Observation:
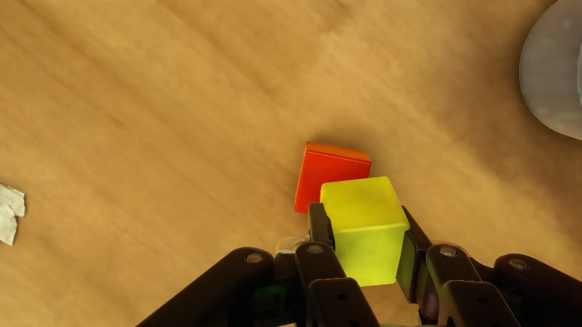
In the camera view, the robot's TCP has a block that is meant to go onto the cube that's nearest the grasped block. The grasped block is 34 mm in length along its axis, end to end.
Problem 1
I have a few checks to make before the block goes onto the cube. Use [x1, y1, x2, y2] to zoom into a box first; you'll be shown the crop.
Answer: [260, 90, 470, 300]
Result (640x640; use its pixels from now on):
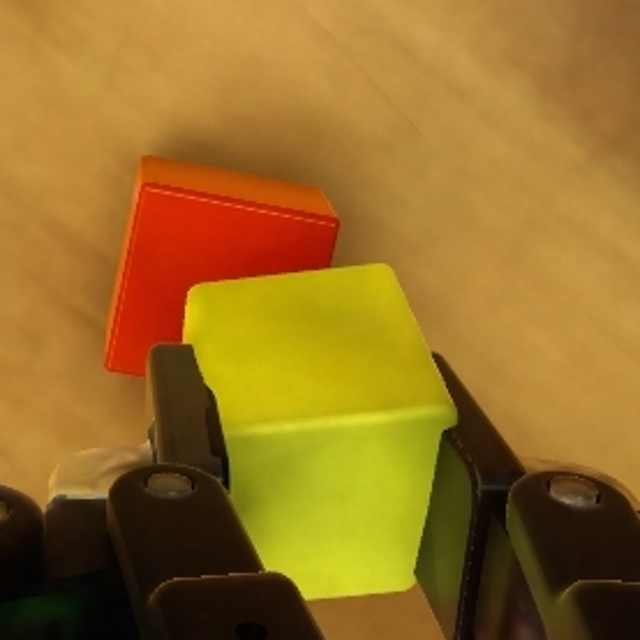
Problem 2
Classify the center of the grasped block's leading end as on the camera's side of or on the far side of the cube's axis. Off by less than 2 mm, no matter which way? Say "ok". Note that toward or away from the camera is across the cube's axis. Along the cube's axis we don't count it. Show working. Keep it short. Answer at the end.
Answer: Leading end at [278, 355], cube at [221, 297]
Gap along the axis ≈ 22.7 mm
Pushed straight on, it lands at [263, 311]
Its miss has a component of 24.7 px away from the camera
Scale that way ≈ 5.95 px/mm
Offset = 24.7 / 5.95 = 4.2 mm
Final answer: Far side
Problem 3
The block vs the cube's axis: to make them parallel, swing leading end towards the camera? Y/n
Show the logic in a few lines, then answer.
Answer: Leading end at [278, 355]
30 mm back along its center line: [313, 493]
If it were straight, that would be at [305, 433]
The difference has a component of 63.8 px away from the camera
At about 7.71 px/mm, that's 63.8 / 7.71 = 8.3 mm
Its back end leans asin(8.3 / 30) = 16° that way, so its leading end points towards the camera
Final answer: No
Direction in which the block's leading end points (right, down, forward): [-0.01, -0.47, 0.88]
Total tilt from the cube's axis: 16 degrees
